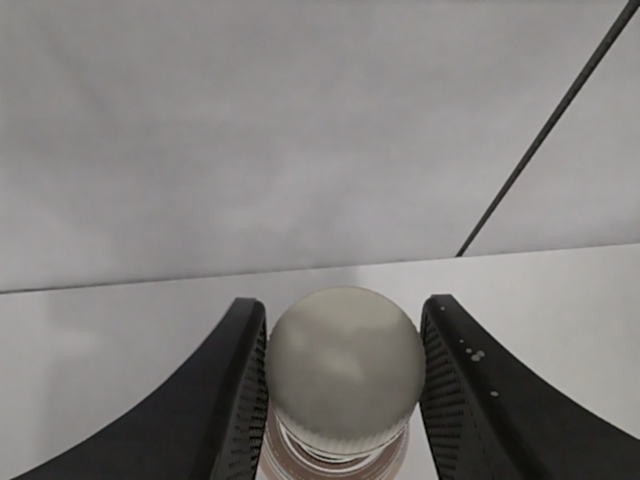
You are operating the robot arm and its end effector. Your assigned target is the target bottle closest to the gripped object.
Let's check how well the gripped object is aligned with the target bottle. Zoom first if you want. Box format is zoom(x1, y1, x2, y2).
zoom(170, 160, 490, 480)
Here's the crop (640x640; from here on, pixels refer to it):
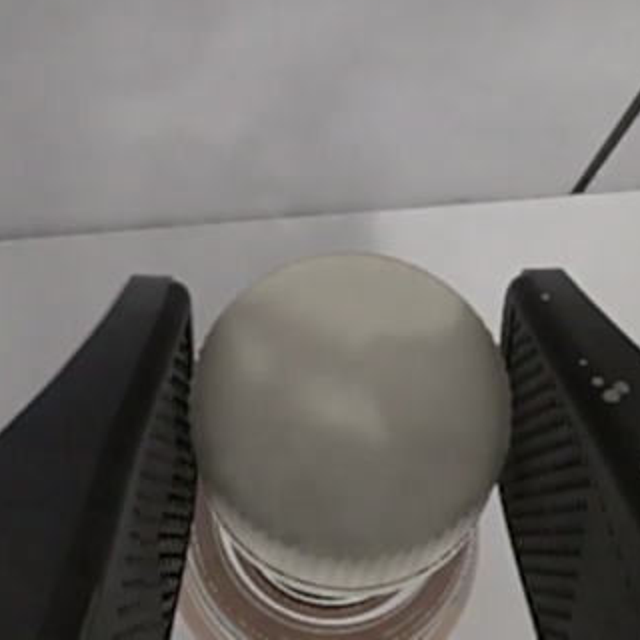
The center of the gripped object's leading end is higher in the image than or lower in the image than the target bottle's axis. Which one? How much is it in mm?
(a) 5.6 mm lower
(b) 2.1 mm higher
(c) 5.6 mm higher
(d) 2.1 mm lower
c
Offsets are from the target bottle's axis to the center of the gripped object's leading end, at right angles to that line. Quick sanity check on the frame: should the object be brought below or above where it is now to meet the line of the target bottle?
Below
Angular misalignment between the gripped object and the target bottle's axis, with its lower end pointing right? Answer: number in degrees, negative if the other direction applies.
0
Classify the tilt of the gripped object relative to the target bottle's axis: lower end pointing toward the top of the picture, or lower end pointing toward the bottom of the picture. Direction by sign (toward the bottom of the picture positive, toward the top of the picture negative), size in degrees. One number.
11
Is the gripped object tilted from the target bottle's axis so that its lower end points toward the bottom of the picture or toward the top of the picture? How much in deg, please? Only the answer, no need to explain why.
down, 11°
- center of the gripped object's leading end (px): (346, 442)
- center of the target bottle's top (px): (333, 498)
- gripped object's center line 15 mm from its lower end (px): (350, 393)
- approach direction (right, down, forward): [0.00, 0.34, 0.94]
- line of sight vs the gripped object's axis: 18°
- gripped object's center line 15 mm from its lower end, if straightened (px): (351, 424)
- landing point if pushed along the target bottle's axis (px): (344, 445)
